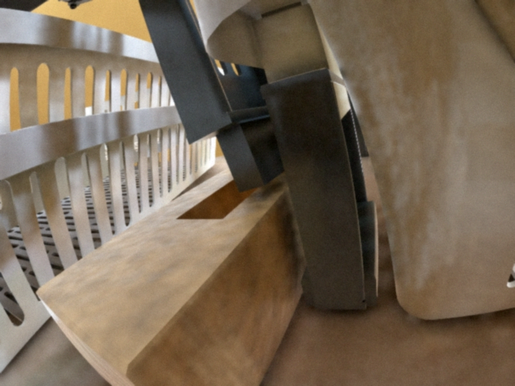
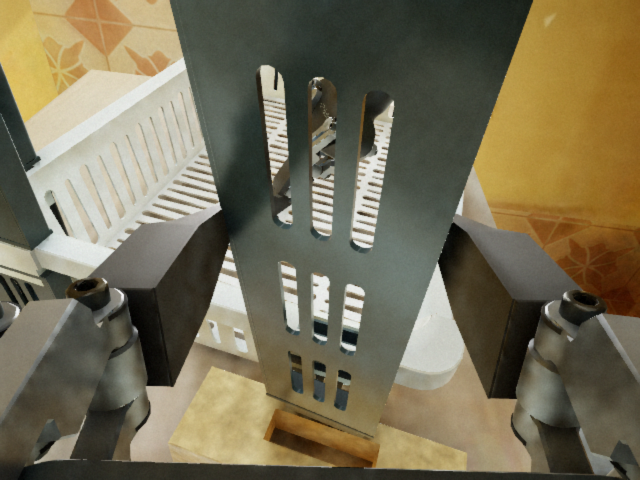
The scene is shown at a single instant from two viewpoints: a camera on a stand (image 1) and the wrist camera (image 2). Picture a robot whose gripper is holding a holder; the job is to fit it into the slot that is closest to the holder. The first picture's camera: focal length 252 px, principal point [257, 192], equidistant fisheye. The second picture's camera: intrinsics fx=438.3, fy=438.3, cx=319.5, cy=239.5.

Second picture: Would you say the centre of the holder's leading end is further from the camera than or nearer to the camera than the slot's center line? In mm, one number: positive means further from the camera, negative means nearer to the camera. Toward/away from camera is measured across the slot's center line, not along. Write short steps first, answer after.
The second picture: leading end at [323, 413], slot at [322, 442]
The first picture: leading end at [278, 170], slot at [243, 184]
Let g be the gap along the axis, d the offset away from the second picture's camera, and s the offset to the right in the second picture
s ≈ -2.2 mm
In the second picture it looks 13.3 mm out along the axis: 0.41 g + 0.91 d + 0.01 s = 13.3
In the first picture it looks 1.6 mm out along the axis: 0.97 g - 0.11 d - 0.23 s = 1.6
Solving: g = 2.7 mm, d = 13.4 mm
So: 13.4

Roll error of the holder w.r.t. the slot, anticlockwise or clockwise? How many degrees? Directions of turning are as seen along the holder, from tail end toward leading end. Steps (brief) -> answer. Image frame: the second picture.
Across its leading end, its midline runs from [289, 399] to [359, 427]
Matched to the slot, that would run from [288, 401] to [359, 425]
So it's rolled about 4° clockwise
So: clockwise, 4 degrees

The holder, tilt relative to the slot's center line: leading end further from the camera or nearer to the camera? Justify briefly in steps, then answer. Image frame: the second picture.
Leading end at [323, 413]
50 mm back along its center line: [325, 375]
If it were straight, that would be at [335, 357]
The difference has a component of 18.4 px nearer to the camera
At about 2.01 px/mm, that's 18.4 / 2.01 = 9.2 mm
Its tail end leans asin(9.2 / 50) = 11° that way, so its leading end points further from the camera
So: further

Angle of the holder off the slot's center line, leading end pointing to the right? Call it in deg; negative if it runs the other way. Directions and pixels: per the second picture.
3
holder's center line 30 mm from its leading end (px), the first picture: [246, 89]
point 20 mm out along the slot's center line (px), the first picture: [229, 129]
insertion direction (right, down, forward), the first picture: [0.22, 0.93, 0.30]
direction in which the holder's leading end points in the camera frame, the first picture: [0.37, 0.91, 0.18]
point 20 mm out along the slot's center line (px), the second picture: [326, 422]
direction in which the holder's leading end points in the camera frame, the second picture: [-0.01, 0.63, 0.78]
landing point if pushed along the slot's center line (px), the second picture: [323, 415]
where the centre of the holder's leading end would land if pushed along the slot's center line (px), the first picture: [280, 177]
